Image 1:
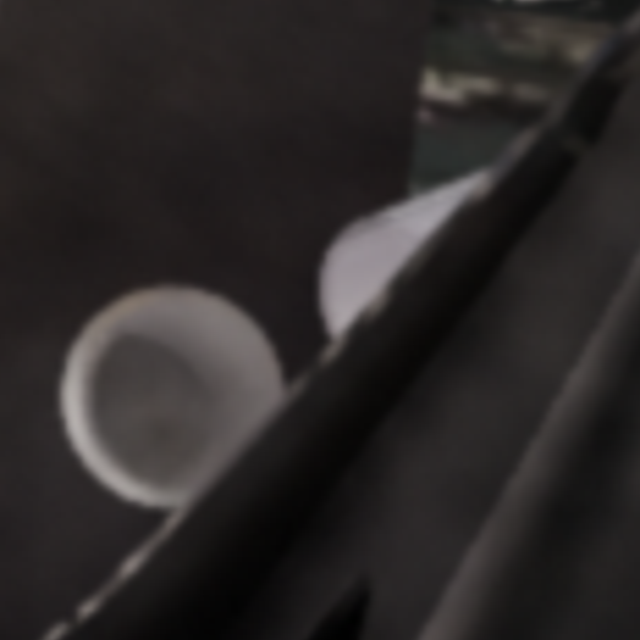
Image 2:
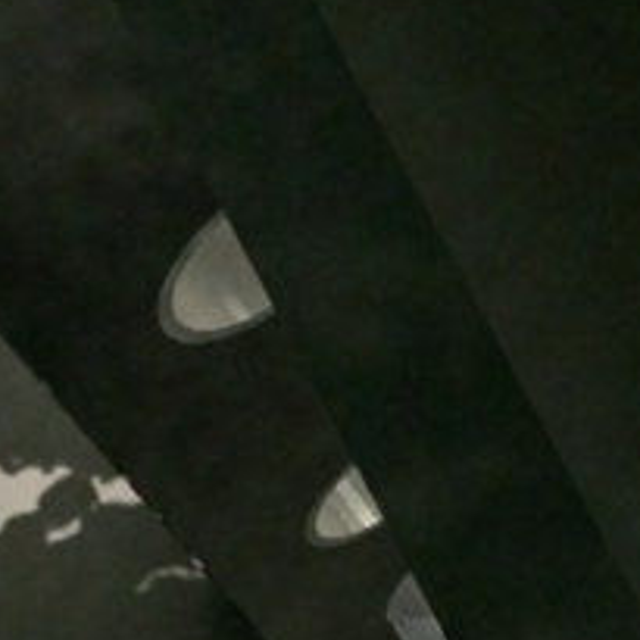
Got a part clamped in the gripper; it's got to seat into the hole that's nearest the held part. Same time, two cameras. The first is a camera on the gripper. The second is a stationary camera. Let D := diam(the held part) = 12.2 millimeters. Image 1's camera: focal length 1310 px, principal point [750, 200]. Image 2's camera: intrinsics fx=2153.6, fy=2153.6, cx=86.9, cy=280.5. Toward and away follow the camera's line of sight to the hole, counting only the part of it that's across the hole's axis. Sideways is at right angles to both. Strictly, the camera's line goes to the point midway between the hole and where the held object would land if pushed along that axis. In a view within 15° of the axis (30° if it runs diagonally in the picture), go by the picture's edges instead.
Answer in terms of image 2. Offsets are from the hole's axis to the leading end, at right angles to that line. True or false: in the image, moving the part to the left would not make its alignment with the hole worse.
False

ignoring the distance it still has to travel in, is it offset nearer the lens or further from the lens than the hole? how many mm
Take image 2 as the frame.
further from the lens, 2 mm

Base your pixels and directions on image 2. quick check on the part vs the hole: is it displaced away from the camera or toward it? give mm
away from the camera, 2 mm

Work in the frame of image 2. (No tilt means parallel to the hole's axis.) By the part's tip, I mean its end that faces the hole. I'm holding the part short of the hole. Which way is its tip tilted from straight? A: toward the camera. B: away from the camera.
B

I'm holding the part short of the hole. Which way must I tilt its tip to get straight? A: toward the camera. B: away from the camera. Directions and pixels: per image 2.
A

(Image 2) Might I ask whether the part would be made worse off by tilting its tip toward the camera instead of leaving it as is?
No
